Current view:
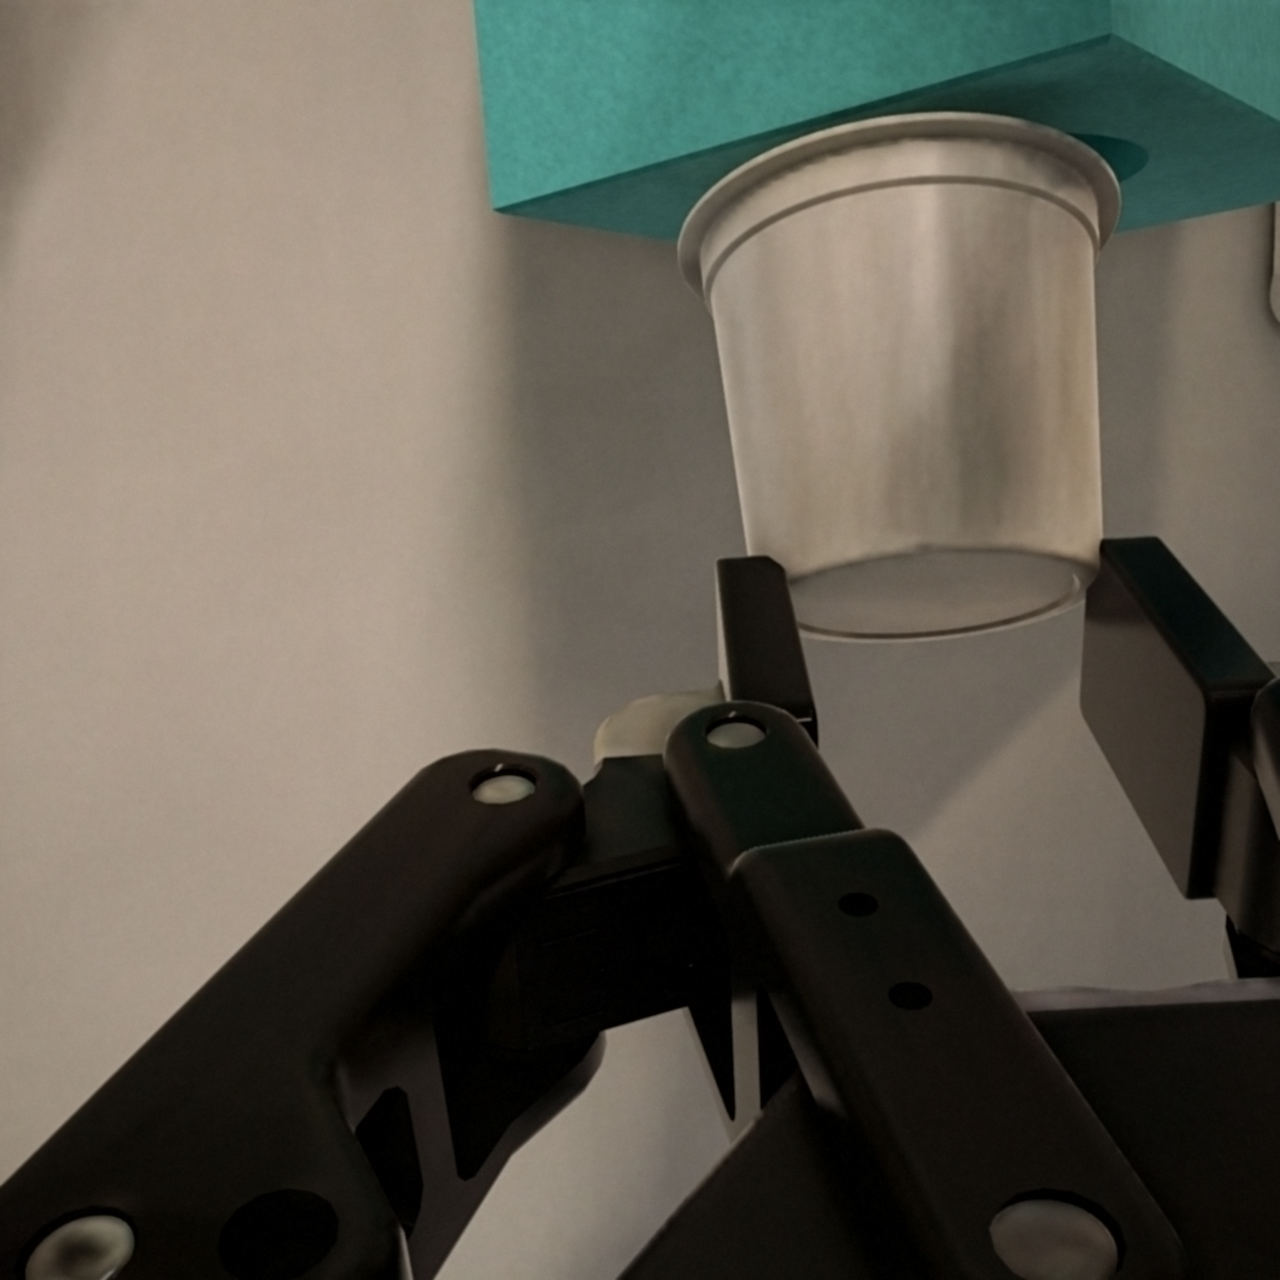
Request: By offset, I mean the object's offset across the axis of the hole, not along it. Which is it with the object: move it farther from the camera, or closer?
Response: Move it farther from the camera, 28 mm.

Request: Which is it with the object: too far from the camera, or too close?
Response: Too close to the camera, 28 mm.

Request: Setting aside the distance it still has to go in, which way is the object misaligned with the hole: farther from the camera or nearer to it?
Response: Nearer

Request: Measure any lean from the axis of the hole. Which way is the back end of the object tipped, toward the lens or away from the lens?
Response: Toward the lens

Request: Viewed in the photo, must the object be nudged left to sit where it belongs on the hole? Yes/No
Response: No

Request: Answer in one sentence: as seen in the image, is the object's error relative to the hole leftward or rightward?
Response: Its error is leftward.

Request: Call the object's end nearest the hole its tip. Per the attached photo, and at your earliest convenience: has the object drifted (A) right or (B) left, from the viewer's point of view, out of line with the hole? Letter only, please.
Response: B
